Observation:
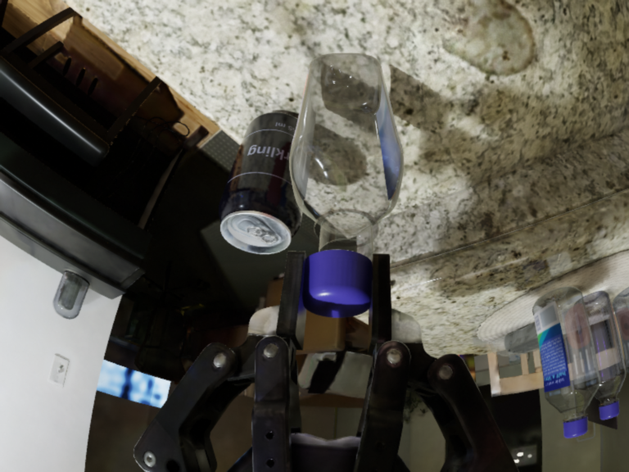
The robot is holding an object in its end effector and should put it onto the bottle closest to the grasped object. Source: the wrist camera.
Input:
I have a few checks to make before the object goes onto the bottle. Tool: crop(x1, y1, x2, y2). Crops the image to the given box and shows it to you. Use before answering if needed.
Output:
crop(280, 200, 420, 340)
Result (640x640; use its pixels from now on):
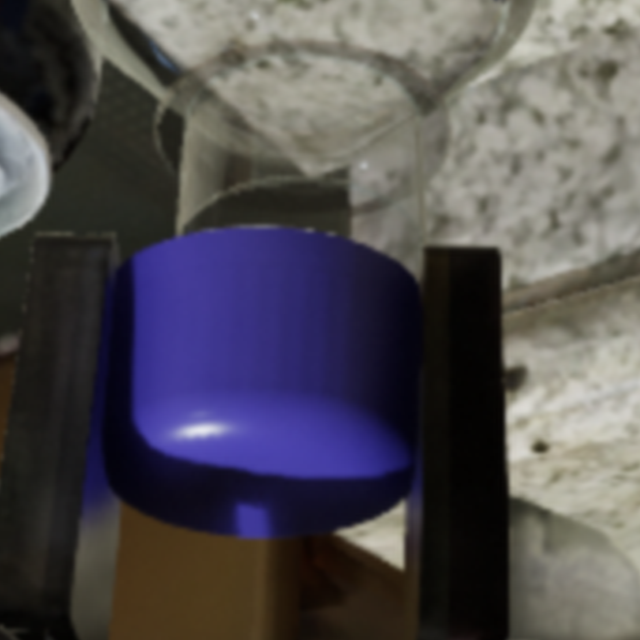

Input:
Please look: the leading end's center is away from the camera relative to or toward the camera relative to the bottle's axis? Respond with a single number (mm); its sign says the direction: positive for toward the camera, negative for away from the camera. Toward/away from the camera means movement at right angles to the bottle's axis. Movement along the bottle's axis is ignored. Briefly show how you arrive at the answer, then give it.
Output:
Leading end at [263, 304], bottle at [302, 254]
Gap along the axis ≈ 6.6 mm
Pushed straight on, it lands at [266, 246]
Its miss has a component of 7.2 px toward the camera
Scale that way ≈ 5.09 px/mm
Offset = 7.2 / 5.09 = 1.4 mm
So: 1.4

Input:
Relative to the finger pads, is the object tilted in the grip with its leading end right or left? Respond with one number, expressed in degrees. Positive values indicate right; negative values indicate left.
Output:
-1

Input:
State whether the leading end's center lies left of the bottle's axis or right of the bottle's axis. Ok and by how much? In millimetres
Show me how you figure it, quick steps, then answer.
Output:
Leading end at [263, 304], bottle at [302, 254]
Gap along the axis ≈ 6.6 mm
Pushed straight on, it lands at [266, 246]
Its miss has a component of 36.3 px left
Scale that way ≈ 9.96 px/mm
Offset = 36.3 / 9.96 = 3.6 mm
So: Left, 3.6 mm

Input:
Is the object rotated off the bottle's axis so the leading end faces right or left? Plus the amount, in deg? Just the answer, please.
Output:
Left, 1 deg

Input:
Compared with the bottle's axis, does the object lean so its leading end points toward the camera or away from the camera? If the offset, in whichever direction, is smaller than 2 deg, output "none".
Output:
none
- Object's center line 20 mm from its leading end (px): [258, 498]
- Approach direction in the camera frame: [0.07, -0.83, 0.56]
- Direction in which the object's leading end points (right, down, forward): [0.06, -0.84, 0.55]
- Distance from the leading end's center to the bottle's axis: 3.9 mm
